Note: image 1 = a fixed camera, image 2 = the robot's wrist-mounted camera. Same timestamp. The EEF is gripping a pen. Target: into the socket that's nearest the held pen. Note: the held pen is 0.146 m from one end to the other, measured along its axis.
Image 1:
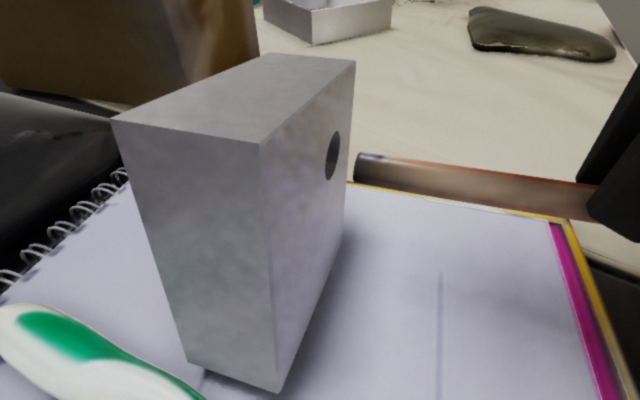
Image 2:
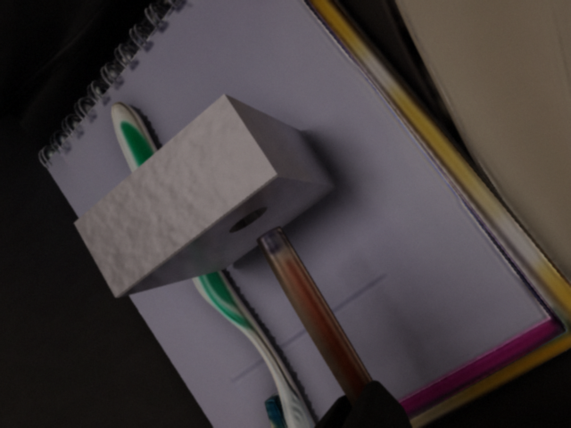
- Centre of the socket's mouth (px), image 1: (332, 155)
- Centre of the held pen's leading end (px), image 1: (357, 167)
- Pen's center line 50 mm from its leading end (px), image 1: (554, 198)
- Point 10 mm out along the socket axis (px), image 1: (367, 161)
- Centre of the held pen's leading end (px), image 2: (268, 233)
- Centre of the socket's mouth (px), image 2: (248, 220)
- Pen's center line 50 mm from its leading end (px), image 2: (350, 372)
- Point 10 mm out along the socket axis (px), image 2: (264, 246)
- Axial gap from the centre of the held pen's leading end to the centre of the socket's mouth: 7 mm
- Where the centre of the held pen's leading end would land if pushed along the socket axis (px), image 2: (257, 216)
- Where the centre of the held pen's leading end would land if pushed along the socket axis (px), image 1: (334, 163)
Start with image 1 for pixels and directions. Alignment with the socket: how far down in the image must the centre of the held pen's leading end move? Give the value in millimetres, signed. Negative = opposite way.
-2
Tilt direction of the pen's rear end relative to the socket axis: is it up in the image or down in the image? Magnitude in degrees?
Up, 1°
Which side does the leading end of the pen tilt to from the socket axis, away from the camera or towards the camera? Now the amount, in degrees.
Away, 2°
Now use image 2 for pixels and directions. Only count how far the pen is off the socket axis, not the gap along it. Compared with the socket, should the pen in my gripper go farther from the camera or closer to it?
It should go closer to the camera.
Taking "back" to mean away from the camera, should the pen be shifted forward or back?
forward
